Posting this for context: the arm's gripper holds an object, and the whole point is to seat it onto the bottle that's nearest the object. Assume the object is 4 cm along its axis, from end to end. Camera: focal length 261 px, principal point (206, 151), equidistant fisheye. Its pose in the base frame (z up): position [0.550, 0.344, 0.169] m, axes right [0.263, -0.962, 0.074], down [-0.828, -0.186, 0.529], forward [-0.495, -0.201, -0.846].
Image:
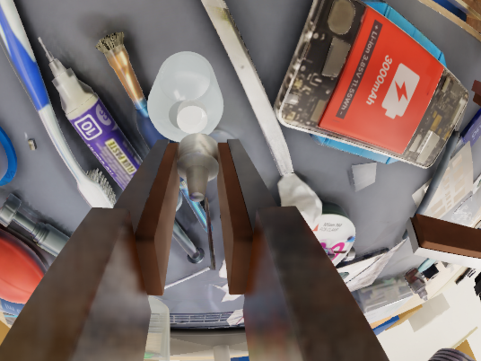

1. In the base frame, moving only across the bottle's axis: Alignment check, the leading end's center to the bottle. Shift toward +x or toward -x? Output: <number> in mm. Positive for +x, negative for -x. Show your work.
Move to the right ≈ -1.2 mm, along [0.31, -0.95, 0.00]
Move away from the viewer ≈ -9.1 mm, along [-0.95, -0.31, 0.00]
x: -1.2 × 0.31 + -9.1 × -0.95 = 8.3 mm
So: 8.3
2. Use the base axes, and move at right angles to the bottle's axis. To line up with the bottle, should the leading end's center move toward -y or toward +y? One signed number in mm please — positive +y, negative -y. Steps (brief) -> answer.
Move to the right ≈ -1.2 mm, along [0.31, -0.95, 0.00]
Move away from the viewer ≈ -9.1 mm, along [-0.95, -0.31, 0.00]
y: -1.2 × -0.95 + -9.1 × -0.31 = 4.0 mm
So: 4.0
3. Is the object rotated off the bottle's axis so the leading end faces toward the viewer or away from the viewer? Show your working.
If it were straight, the object would be seen about 31° from end-on
It's seen about 40° from end-on
Its back end leans 40 - 31 = 9° away from the viewer, so its leading end points toward the viewer
So: toward
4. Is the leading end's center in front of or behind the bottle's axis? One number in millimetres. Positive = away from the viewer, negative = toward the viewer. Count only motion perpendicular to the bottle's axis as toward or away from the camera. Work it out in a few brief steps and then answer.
Leading end at (198, 148), bottle at (192, 120)
Gap along the axis ≈ 2.6 mm
Pushed straight on, it lands at (198, 144)
Its miss has a component of 25.1 px away from the viewer
Scale that way ≈ 2.75 px/mm
Offset = 25.1 / 2.75 = 9.1 mm
So: 9.1
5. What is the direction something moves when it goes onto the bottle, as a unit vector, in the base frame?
[0.00, 0.00, -1.00]
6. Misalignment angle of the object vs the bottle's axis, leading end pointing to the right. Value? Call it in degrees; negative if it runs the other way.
5
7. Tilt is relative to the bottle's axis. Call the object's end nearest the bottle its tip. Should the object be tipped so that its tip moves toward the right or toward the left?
Its tip should move toward the left.
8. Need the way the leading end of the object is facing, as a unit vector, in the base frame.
[0.17, -0.04, -0.98]
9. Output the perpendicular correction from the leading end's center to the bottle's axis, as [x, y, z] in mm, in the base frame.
[8.3, 4.0, 0.0]
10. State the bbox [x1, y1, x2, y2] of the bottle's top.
[176, 105, 207, 133]
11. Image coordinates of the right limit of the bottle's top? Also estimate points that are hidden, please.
(207, 118)
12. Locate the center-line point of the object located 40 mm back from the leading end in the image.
(193, 267)
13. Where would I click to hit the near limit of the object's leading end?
(197, 132)
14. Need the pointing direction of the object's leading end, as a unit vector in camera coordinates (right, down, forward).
[0.01, -0.66, 0.75]
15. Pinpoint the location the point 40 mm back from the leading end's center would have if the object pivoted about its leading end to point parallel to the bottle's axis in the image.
(208, 252)
